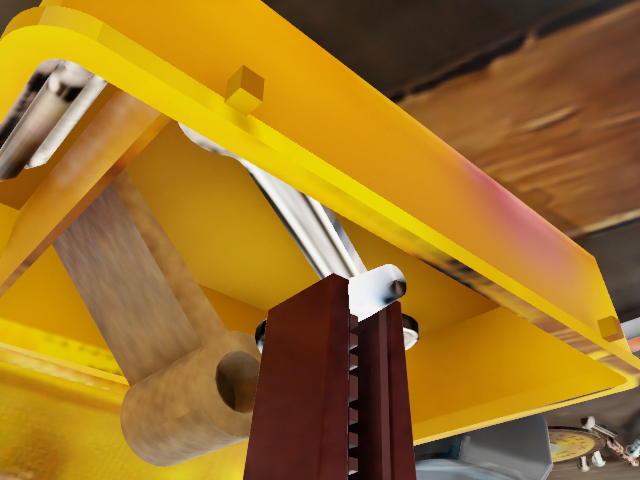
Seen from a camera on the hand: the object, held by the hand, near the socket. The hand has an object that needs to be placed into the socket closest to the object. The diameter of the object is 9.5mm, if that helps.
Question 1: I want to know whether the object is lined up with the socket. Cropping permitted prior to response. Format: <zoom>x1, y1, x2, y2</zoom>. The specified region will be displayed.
<zoom>180, 210, 450, 480</zoom>
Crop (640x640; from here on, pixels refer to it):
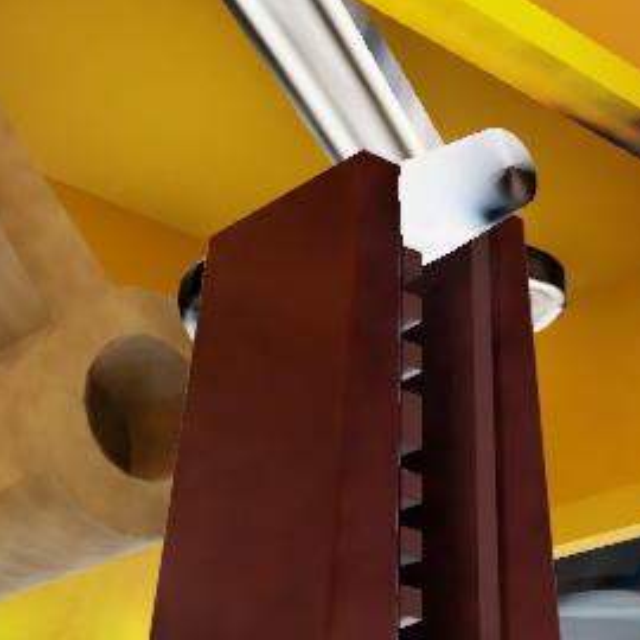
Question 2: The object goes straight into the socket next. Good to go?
Not yet. Tilt the object's rear end 4 deg farther from the camera, pivoting on its leading end. Shift the object 5.5 mm down in the image and 3.3 mm closer to the camera. Then push it straight in.
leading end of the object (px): (219, 307)
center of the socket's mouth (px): (147, 406)
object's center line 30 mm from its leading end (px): (432, 203)
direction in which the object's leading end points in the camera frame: [-0.63, 0.39, 0.67]
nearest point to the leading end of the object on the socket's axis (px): (221, 371)
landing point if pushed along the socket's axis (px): (147, 343)
